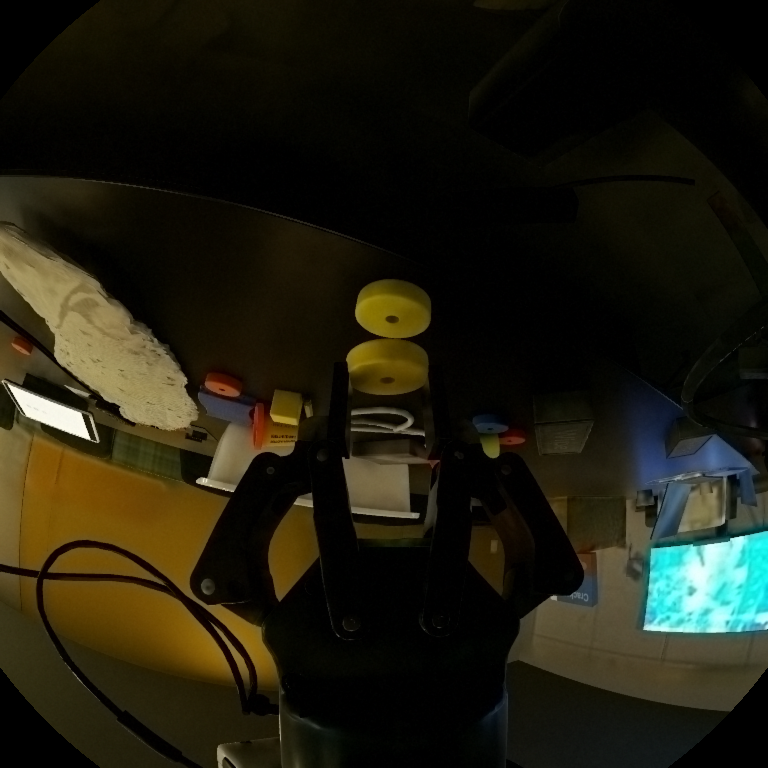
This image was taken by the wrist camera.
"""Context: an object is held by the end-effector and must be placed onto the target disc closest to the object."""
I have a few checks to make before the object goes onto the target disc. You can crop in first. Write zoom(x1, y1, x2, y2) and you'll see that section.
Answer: zoom(290, 230, 450, 390)
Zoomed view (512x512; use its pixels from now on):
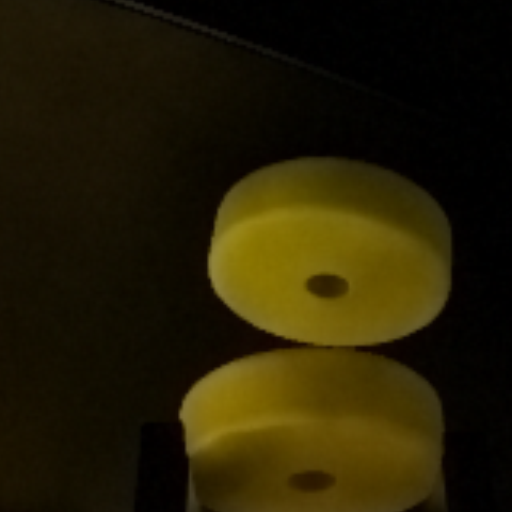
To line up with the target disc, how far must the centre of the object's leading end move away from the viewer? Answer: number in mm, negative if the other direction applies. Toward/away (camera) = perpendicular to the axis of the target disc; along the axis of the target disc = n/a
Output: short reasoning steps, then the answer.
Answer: Leading end at (311, 410), target disc at (328, 287)
Gap along the axis ≈ 20.8 mm
Pushed straight on, it lands at (325, 286)
Its miss has a component of 0.4 px toward the viewer
Scale that way ≈ 3.71 px/mm
Offset = 0.4 / 3.71 = 0.1 mm
Answer: 0.1
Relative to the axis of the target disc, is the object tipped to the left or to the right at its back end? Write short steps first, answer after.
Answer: Leading end at (311, 410)
10 mm back along its center line: (312, 476)
If it were straight, that would be at (303, 476)
The difference has a component of 8.8 px to the right
At about 7.4 px/mm, that's 8.8 / 7.4 = 1.2 mm
Its back end leans asin(1.2 / 10) = 7° that way, so its leading end points to the left
Answer: right
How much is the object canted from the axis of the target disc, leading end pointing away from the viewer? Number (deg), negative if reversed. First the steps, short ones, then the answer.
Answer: If it were straight, the object would be seen about 63° from end-on
It's seen about 62° from end-on
Its back end leans 63 - 62 = 1° toward the viewer, so its leading end points away from the viewer
Answer: 1
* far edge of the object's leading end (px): (305, 465)
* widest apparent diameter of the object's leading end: 260 px
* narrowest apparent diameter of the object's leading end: 122 px
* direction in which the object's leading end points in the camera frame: [-0.02, -0.92, 0.40]
